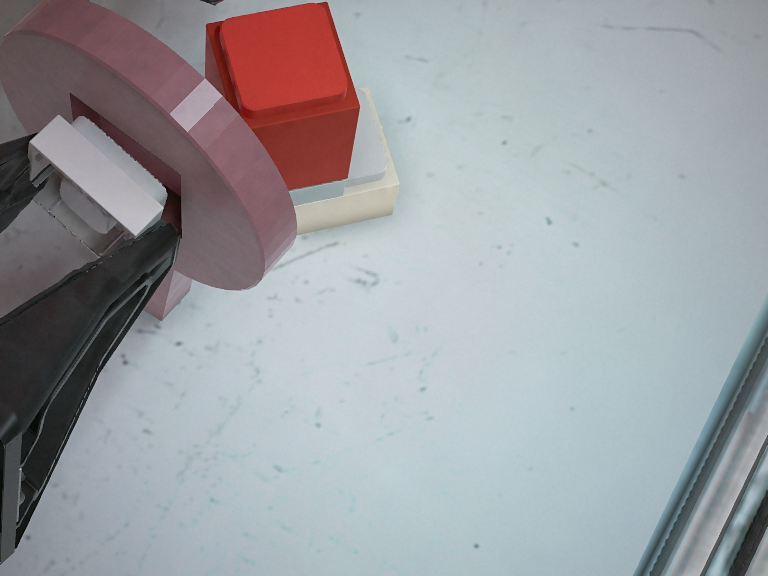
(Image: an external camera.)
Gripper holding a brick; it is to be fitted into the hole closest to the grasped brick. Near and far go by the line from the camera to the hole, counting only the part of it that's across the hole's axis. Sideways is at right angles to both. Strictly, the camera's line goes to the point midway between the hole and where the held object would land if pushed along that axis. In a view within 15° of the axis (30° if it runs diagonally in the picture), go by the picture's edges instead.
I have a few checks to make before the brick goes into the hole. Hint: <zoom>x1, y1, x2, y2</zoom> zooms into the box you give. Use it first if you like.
<zoom>0, 20, 270, 290</zoom>
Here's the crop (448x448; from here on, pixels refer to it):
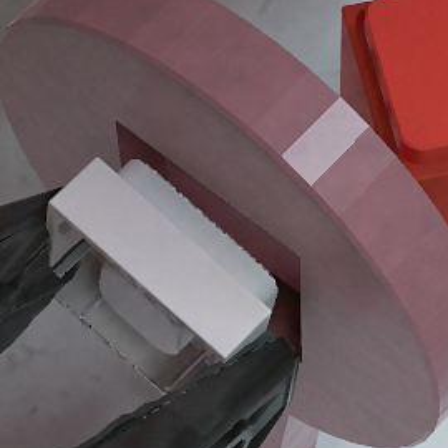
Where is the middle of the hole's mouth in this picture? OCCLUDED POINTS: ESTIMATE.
[211, 244]
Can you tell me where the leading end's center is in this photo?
[199, 252]
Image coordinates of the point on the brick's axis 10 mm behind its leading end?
[150, 300]
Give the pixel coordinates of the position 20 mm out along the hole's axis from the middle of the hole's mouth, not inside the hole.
[115, 342]
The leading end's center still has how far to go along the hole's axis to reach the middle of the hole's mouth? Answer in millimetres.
2.5 mm
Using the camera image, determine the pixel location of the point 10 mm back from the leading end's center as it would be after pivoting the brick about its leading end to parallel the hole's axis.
[151, 300]
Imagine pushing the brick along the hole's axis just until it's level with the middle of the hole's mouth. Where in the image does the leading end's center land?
[211, 239]
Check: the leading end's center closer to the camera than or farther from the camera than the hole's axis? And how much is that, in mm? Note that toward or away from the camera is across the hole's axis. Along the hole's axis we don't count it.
Closer, 1.5 mm
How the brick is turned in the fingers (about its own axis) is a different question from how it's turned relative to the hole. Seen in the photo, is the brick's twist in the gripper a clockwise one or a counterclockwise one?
It's a clockwise twist.
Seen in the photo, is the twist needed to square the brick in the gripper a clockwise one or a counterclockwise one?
It's a counterclockwise twist.
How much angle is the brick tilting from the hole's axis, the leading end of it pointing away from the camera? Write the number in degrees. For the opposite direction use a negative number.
-0.9
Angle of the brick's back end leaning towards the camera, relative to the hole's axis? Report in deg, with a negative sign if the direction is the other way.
-0.9
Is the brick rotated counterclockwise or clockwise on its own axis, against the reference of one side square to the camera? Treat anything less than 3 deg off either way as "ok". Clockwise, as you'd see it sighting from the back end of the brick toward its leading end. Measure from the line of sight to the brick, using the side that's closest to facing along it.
Counterclockwise
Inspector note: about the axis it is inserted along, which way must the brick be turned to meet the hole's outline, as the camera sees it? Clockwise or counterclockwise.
counterclockwise
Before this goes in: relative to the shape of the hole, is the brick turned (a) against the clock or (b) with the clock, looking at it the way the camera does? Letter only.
b
